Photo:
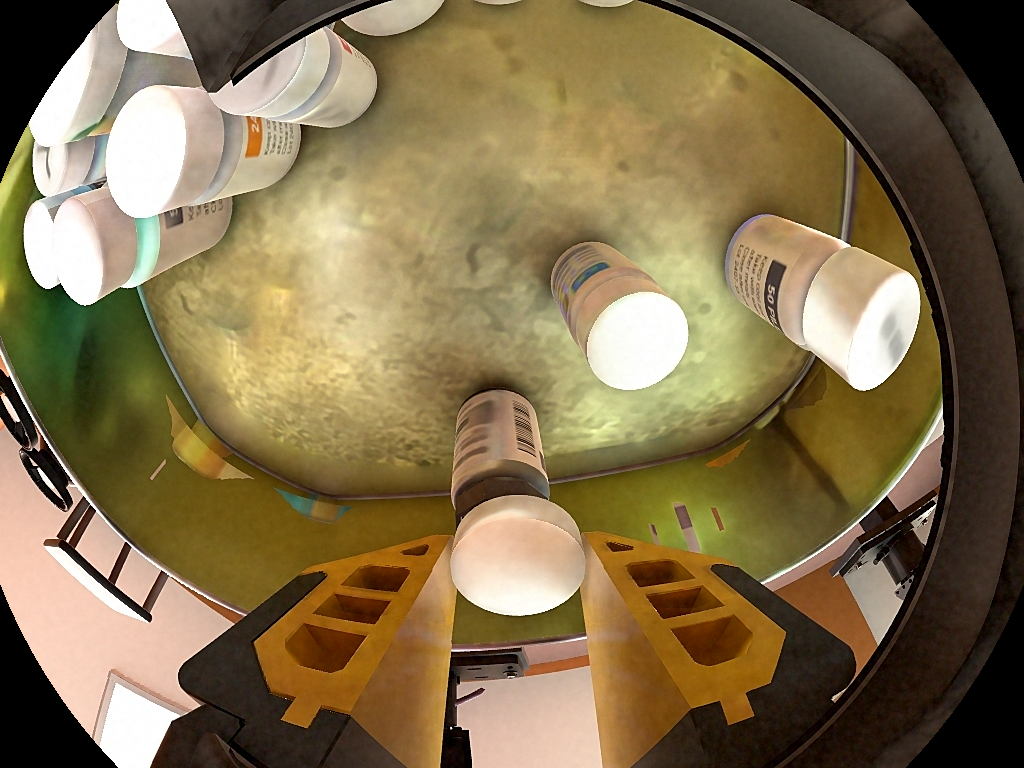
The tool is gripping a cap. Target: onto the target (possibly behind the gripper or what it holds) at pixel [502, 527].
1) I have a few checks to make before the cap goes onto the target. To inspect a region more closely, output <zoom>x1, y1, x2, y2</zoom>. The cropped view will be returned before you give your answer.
<zoom>430, 430, 640, 640</zoom>
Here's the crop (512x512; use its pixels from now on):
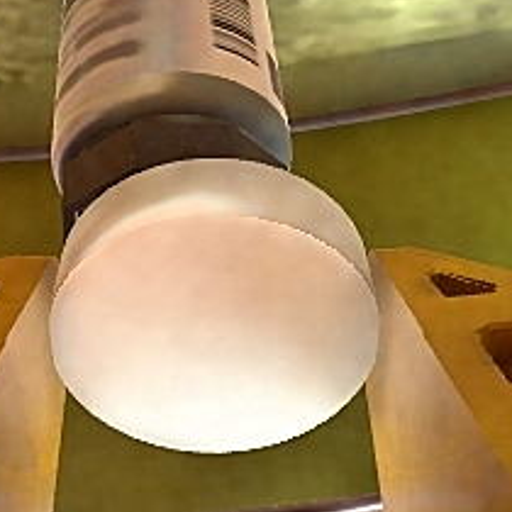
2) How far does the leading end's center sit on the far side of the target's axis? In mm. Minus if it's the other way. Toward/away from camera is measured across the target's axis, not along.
-1.9
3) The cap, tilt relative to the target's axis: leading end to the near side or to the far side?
Far side
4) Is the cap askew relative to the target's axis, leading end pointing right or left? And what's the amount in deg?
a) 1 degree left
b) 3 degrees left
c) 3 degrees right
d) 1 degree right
c
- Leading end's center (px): x=213, y=284
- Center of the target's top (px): x=176, y=238
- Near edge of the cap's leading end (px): x=209, y=155
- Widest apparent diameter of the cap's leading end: 306 px
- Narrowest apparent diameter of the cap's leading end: 233 px
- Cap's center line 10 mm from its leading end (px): x=214, y=345
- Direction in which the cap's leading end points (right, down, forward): [0.01, -0.25, 0.97]
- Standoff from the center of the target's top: 7.9 mm
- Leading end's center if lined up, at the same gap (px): x=179, y=295
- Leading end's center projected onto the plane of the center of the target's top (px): x=209, y=226
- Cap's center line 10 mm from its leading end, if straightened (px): x=220, y=364
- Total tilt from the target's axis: 19 degrees
